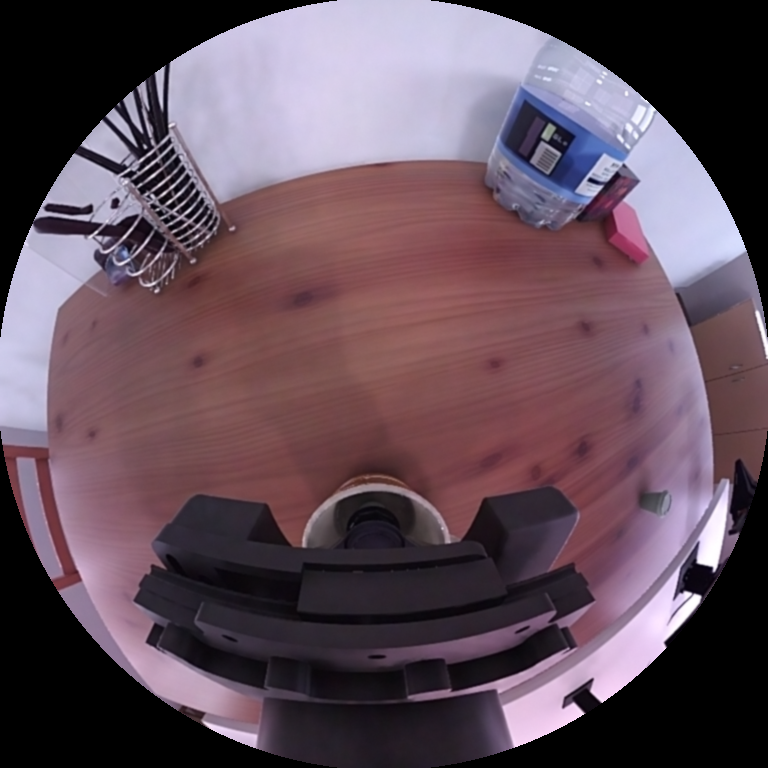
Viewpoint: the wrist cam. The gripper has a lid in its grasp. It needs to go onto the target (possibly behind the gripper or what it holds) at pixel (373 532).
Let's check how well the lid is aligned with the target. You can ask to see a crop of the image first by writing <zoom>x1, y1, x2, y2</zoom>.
<zoom>330, 480, 440, 590</zoom>
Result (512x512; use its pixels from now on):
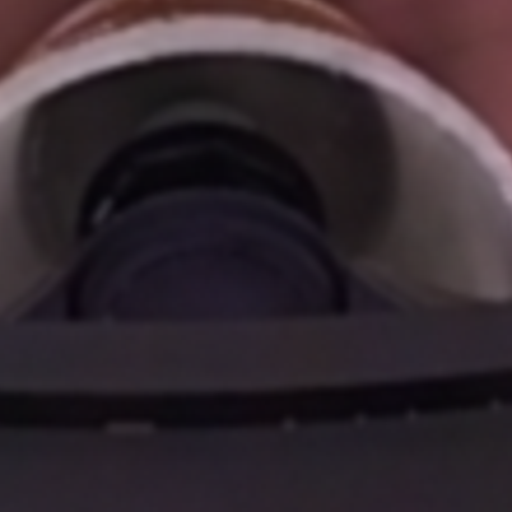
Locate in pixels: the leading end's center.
(207, 312)
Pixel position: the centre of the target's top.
(201, 246)
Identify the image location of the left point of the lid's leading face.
(63, 314)
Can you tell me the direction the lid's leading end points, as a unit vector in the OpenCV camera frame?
[-0.06, 0.09, 0.99]
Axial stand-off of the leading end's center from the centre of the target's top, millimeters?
17.3 mm
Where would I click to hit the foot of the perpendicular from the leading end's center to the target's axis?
(203, 294)
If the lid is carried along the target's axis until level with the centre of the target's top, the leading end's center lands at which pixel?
(205, 262)
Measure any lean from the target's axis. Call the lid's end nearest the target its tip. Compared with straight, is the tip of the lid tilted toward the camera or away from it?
The tip is tilted 5° toward the camera.
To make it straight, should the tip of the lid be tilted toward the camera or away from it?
The tip should be tilted 5° away from the camera.
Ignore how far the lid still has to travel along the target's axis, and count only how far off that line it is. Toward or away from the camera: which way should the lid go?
Toward the camera
